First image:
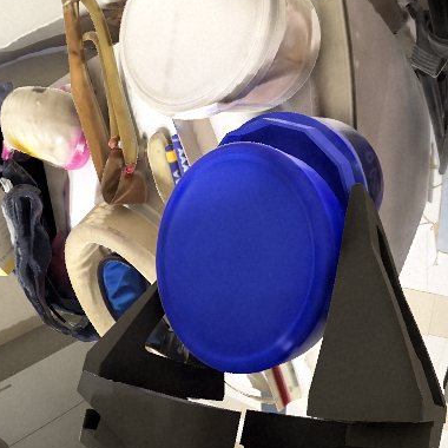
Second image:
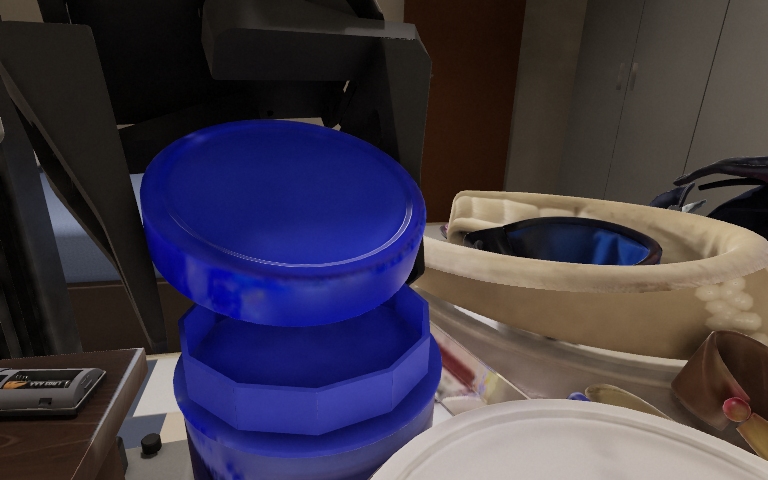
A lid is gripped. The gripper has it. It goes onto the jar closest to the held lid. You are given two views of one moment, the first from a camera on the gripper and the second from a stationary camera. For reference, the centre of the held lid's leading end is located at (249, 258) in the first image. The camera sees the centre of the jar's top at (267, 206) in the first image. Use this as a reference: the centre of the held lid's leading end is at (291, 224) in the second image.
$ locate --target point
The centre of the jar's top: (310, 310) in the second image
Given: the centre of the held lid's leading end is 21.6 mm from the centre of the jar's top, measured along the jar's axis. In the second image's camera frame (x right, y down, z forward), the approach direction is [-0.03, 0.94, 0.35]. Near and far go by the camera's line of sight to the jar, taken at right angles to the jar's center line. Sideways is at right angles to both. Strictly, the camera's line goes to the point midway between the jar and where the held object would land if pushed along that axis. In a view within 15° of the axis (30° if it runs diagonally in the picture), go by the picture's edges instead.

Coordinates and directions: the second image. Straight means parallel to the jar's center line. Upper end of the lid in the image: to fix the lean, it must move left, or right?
left
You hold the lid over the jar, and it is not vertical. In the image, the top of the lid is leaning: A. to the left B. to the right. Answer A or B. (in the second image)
B
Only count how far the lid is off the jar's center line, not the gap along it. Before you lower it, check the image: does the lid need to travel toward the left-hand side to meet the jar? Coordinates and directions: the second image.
No
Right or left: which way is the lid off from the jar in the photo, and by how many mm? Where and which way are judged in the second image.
Left, 4 mm
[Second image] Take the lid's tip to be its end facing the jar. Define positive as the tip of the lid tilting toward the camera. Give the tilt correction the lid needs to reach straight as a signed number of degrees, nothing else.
20
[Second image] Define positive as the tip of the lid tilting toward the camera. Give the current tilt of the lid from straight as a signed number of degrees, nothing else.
-20
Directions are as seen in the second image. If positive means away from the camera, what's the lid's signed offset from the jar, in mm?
+13 mm
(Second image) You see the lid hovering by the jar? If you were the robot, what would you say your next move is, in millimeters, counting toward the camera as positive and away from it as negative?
+13 mm
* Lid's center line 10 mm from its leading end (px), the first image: (230, 258)
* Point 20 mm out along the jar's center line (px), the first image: (239, 219)
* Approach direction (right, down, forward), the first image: [0.63, -0.32, 0.71]
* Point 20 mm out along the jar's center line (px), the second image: (308, 244)
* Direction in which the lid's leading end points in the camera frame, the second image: [-0.20, 0.76, 0.62]
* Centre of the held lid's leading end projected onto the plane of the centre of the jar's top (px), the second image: (294, 290)
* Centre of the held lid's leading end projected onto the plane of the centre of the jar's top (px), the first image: (278, 240)
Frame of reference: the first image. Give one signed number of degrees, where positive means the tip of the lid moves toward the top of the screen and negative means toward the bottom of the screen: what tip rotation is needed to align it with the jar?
20
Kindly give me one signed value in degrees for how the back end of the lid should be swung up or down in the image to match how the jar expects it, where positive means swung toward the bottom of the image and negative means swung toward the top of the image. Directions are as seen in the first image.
+20°
